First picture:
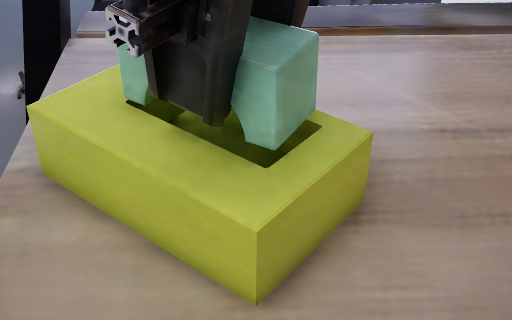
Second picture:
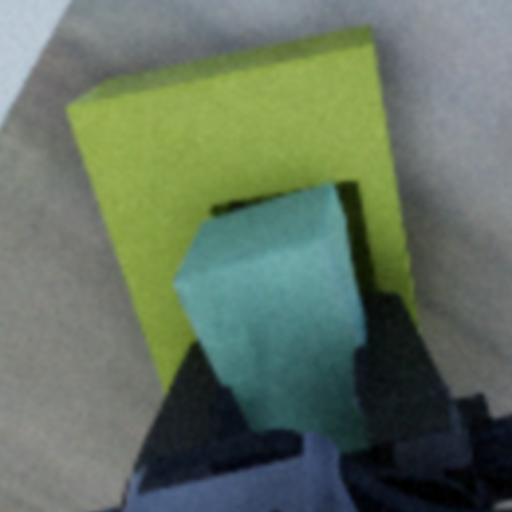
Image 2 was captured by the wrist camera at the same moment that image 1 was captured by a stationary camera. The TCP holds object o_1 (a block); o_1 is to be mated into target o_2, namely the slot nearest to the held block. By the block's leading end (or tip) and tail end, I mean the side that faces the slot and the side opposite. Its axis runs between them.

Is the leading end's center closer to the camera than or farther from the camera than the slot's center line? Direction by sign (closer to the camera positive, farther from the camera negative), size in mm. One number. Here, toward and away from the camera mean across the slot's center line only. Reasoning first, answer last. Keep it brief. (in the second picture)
The second picture: leading end at (314, 323), slot at (312, 325)
The first picture: leading end at (218, 104), slot at (220, 113)
Let g be the gap along the axis, d the offset away from the second picture's camera, and s the offset to the right in the second picture
s ≈ 0.5 mm
In the second picture it looks -0.5 mm out along the axis: 0.48 g + 0.88 d = -0.5
In the first picture it looks 3.2 mm out along the axis: 0.85 g - 0.44 d + 0.27 s = 3.2
Solving: g = 2.6 mm, d = -2.0 mm
Answer: 2.0
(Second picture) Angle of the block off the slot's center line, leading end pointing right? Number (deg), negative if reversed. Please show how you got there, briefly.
Leading end at (314, 323)
20 mm back along its center line: (308, 372)
If it were straight, that would be at (310, 370)
The difference has a component of 1.6 px left
At about 4.96 px/mm, that's 1.6 / 4.96 = 0.3 mm
Its tail end leans asin(0.3 / 20) = 1° that way, so its leading end points right
Answer: 1
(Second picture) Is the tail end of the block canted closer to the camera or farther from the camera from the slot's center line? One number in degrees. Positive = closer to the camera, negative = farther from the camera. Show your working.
If it were straight, the block would be seen about 28° from end-on
It's seen about 30° from end-on
Its tail end leans 30 - 28 = 2° farther from the camera, so its leading end points closer to the camera
Answer: -2
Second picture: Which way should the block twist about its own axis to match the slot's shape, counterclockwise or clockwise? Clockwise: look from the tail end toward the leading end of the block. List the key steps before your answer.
Across its leading end, its midline runs from (254, 340) to (376, 306)
Matched to the slot, that would run from (252, 333) to (378, 314)
So it's rolled about 8° counterclockwise
Answer: clockwise
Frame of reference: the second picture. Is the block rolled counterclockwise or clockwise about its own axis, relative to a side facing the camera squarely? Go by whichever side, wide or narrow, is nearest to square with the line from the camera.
counterclockwise
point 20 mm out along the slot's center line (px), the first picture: (219, 61)
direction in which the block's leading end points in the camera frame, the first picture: [-0.01, 0.80, 0.61]
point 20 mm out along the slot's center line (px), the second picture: (308, 372)
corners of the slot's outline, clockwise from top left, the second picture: (208, 205), (357, 178), (403, 429), (276, 447)
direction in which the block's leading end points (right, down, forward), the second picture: [0.06, -0.48, 0.87]
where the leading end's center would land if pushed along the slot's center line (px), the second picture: (315, 318)
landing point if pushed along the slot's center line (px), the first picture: (219, 110)
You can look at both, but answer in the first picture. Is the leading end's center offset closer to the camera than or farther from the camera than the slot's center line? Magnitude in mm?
farther, 1.9 mm
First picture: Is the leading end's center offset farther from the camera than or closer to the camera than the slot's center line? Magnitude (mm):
farther, 1.9 mm
